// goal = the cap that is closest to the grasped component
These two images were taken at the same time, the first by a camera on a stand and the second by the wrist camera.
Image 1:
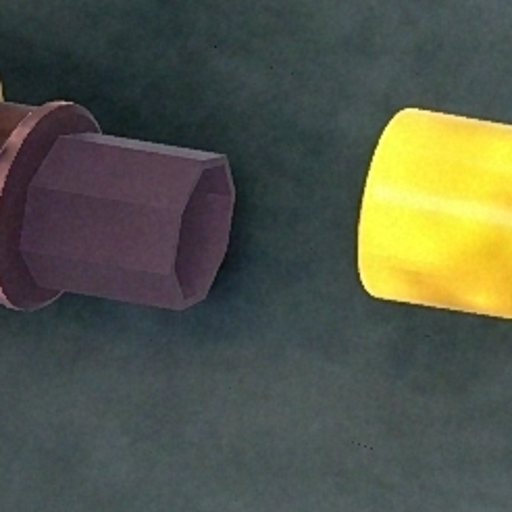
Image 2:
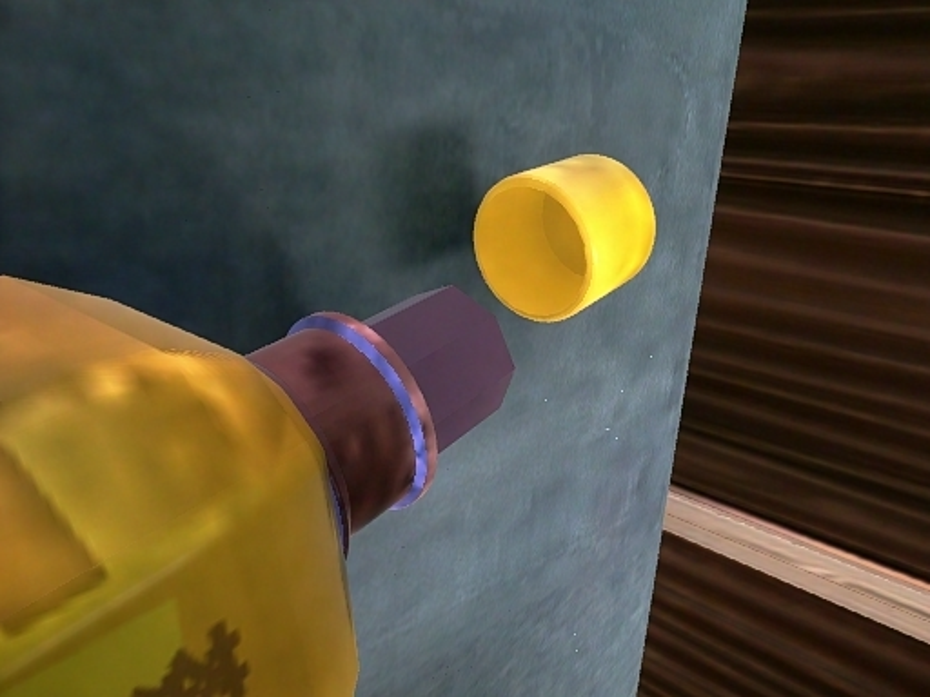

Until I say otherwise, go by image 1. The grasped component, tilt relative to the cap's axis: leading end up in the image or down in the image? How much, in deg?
0 degrees

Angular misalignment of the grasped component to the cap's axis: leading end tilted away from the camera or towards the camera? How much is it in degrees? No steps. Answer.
Away, 1 degree

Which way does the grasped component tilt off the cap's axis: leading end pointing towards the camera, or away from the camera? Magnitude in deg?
Away, 1 degree

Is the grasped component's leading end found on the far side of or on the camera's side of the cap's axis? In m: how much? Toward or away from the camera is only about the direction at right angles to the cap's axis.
Camera's side, 0.0051 m

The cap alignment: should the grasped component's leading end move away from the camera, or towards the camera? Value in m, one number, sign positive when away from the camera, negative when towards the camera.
+0.0051

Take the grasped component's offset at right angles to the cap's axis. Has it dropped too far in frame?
Yes

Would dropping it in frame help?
No

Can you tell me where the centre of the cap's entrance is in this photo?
[386, 200]

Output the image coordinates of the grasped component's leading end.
[205, 231]

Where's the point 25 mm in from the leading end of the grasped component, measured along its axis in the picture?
[44, 204]

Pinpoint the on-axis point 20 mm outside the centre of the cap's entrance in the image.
[261, 179]

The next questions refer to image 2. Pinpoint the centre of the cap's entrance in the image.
[528, 252]

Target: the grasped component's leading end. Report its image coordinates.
[458, 350]

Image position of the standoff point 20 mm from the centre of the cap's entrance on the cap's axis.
[459, 284]

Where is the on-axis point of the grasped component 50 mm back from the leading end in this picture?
[197, 504]

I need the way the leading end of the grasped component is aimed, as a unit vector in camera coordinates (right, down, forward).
[0.64, -0.38, 0.67]

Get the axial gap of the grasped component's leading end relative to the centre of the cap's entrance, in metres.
0.0248 m

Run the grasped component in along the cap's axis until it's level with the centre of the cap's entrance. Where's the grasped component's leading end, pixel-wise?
[542, 304]

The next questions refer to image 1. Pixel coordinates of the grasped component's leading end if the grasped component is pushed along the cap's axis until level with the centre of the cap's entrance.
[365, 258]

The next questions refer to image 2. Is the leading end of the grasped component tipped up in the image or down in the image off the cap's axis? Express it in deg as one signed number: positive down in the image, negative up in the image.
-1
